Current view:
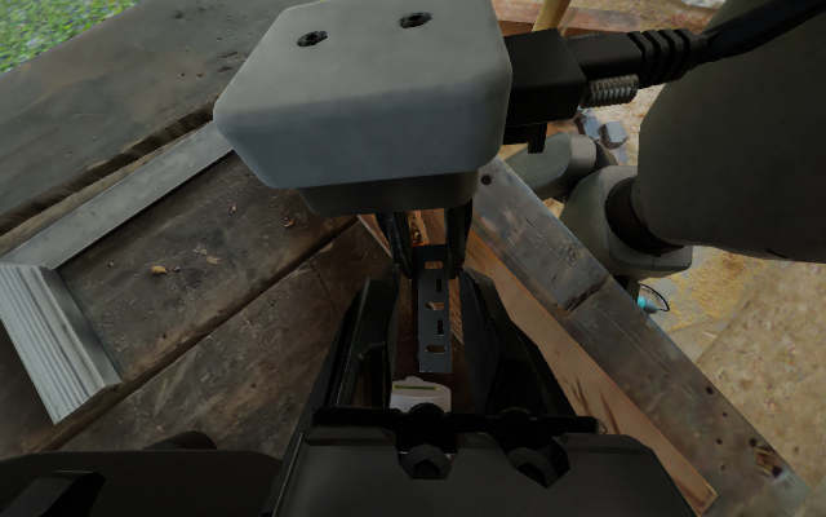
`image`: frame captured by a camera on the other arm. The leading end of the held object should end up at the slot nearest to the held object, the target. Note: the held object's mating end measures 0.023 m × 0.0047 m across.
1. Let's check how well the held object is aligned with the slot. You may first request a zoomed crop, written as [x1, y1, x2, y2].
[320, 210, 560, 450]
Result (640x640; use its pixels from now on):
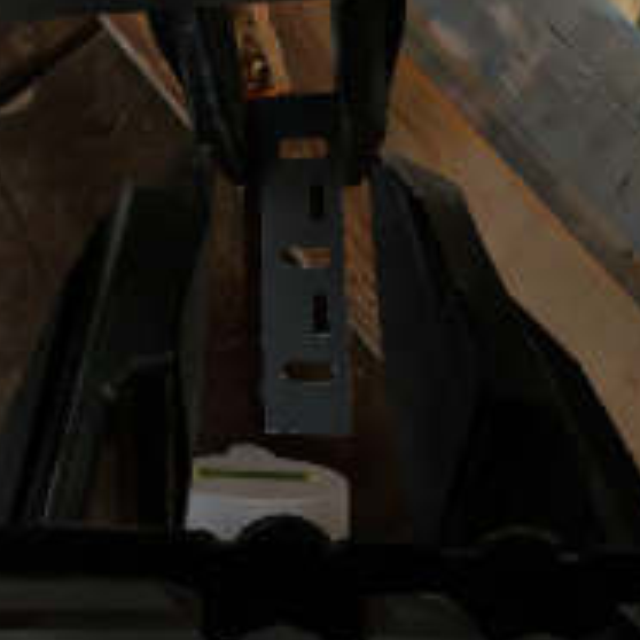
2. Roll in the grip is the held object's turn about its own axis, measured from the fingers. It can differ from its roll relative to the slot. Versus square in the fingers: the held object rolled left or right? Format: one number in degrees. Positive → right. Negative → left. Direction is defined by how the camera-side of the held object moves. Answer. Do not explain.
-5
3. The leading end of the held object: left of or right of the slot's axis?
right
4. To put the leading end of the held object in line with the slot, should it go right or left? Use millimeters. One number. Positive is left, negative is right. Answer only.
+10.1
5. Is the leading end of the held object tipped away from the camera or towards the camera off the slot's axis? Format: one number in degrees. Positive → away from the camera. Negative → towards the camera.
+4
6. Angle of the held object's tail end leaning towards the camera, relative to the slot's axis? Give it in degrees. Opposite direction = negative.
+4
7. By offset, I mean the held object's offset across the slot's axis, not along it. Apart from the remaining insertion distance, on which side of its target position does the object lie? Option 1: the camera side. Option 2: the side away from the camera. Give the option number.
1
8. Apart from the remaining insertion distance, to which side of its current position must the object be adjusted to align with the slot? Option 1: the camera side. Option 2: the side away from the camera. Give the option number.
2
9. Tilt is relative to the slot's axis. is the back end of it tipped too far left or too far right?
left
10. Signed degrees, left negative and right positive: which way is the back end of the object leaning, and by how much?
-3°
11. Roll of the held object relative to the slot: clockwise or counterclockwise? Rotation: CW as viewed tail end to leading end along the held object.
clockwise
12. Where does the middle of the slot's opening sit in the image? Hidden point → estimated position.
[254, 474]
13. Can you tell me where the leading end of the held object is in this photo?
[299, 431]
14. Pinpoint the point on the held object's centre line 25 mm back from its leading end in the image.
[297, 315]
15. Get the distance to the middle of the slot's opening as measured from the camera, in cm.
19.4 cm
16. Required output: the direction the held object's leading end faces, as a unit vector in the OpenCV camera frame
[0.01, 0.99, -0.16]
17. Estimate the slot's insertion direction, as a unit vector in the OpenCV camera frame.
[-0.05, 0.97, -0.23]
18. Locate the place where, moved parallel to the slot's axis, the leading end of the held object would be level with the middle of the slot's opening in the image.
[297, 497]
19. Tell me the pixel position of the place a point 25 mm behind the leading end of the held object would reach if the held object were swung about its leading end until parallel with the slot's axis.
[303, 315]
